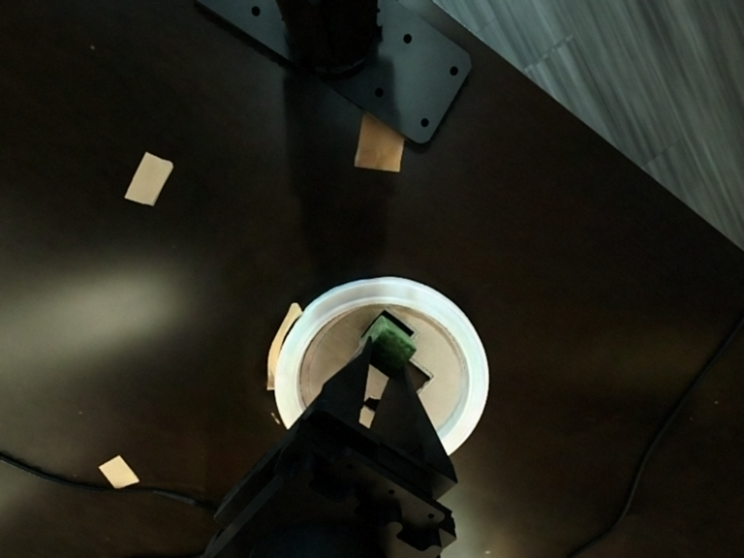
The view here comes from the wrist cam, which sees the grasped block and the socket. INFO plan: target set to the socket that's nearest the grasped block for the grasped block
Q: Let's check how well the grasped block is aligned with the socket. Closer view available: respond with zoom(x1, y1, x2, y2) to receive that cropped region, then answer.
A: zoom(320, 290, 450, 420)
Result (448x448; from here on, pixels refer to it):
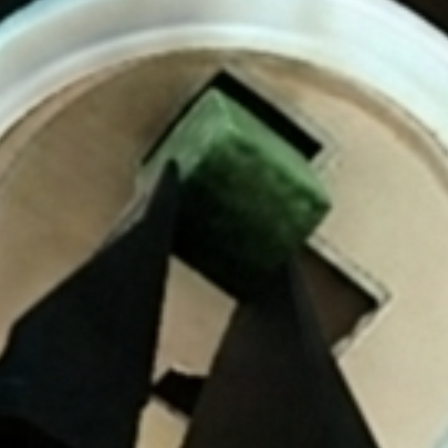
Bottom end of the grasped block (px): (220, 166)
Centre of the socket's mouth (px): (239, 155)
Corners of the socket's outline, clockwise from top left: (223, 57), (342, 144), (254, 248), (136, 165)
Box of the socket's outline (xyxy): [136, 57, 342, 248]
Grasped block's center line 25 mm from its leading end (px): (235, 211)
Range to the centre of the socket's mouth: 21.9 cm
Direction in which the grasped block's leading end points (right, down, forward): [-0.09, -0.15, 0.99]
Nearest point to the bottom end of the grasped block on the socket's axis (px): (240, 162)
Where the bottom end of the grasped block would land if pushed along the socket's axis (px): (219, 159)
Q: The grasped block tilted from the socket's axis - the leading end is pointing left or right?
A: Left
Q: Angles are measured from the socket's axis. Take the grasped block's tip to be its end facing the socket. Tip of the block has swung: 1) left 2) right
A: 1
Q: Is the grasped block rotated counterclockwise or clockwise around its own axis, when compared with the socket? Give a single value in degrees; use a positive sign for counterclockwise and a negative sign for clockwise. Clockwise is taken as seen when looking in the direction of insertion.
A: -2
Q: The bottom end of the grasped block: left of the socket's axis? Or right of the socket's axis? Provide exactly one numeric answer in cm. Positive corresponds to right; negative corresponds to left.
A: -0.51
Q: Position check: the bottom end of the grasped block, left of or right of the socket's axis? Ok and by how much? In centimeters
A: Left, 0.51 cm
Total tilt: 5°
